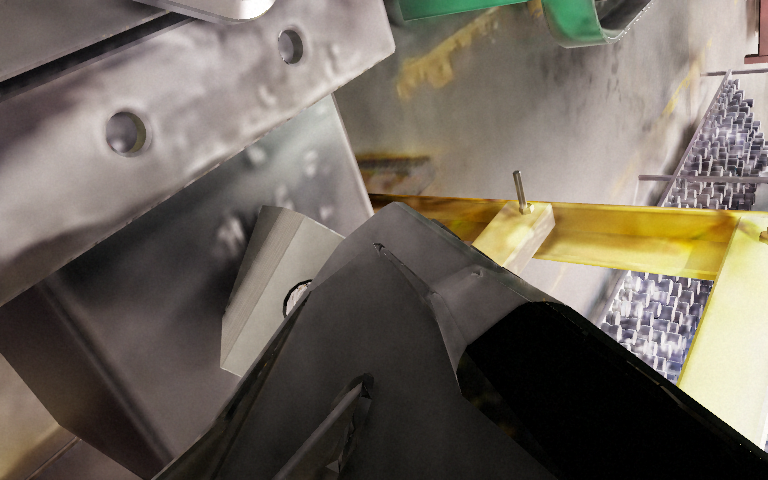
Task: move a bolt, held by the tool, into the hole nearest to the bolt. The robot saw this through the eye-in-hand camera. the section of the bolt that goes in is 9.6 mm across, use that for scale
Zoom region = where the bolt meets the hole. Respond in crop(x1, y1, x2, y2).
crop(250, 270, 370, 390)
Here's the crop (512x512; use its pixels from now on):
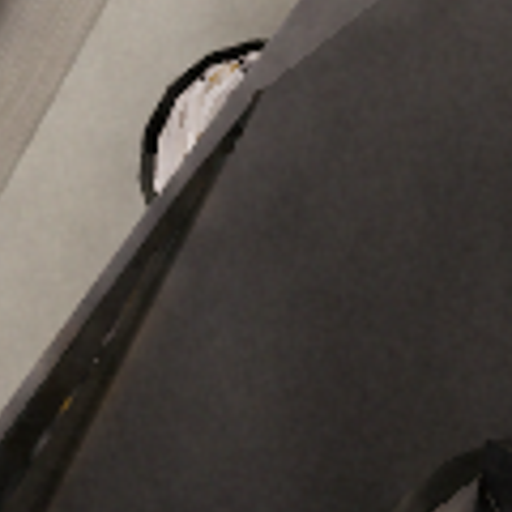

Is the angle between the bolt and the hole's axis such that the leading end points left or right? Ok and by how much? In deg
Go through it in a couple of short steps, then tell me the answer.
Leading end at (262, 167)
10 mm back along its center line: (336, 168)
If it were straight, that would be at (298, 220)
The difference has a component of 40.4 px right
At about 25.87 px/mm, that's 40.4 / 25.87 = 1.6 mm
Its tail end leans asin(1.6 / 10) = 9° that way, so its leading end points left
=> 9° left

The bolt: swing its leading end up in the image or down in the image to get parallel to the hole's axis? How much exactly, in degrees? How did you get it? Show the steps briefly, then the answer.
Leading end at (262, 167)
10 mm back along its center line: (336, 168)
If it were straight, that would be at (298, 220)
The difference has a component of 47.3 px up in the image
At about 25.61 px/mm, that's 47.3 / 25.61 = 1.8 mm
Its tail end leans asin(1.8 / 10) = 10° that way, so its leading end points down in the image
=> 10° up
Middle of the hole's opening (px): (264, 163)
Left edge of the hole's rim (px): (137, 170)
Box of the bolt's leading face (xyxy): [149, 52, 371, 283]
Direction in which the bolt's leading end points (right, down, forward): [-0.40, 0.10, 0.91]
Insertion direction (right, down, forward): [-0.25, -0.09, 0.96]
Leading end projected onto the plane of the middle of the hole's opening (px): (255, 156)
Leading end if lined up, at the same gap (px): (272, 174)
